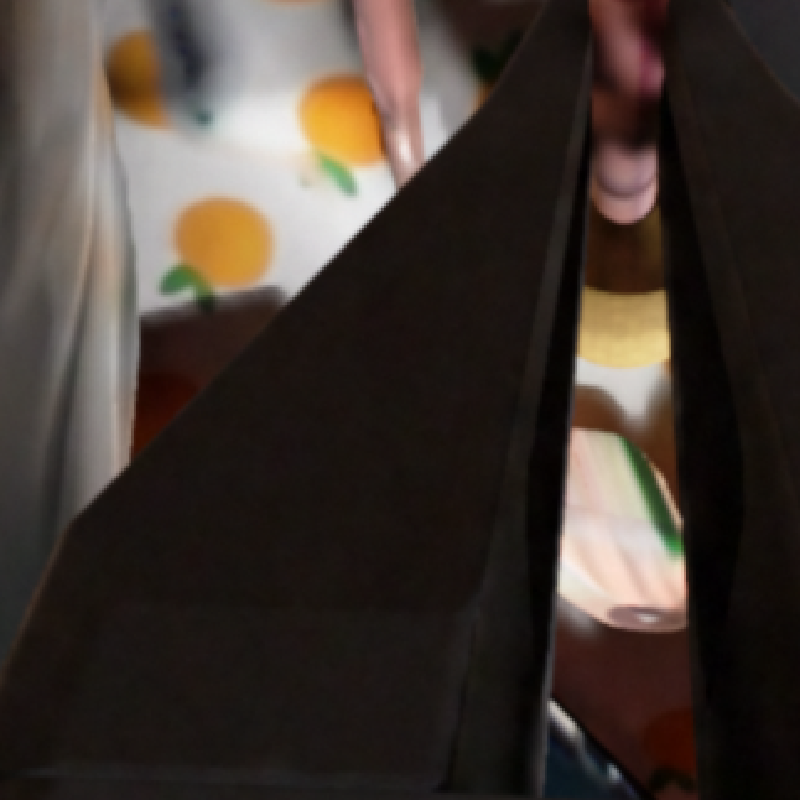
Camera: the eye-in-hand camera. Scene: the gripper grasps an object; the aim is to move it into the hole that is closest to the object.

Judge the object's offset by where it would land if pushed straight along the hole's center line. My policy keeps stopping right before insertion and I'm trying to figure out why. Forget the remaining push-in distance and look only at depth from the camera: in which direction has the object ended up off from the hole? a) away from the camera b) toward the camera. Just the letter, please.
b
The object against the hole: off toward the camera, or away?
toward the camera
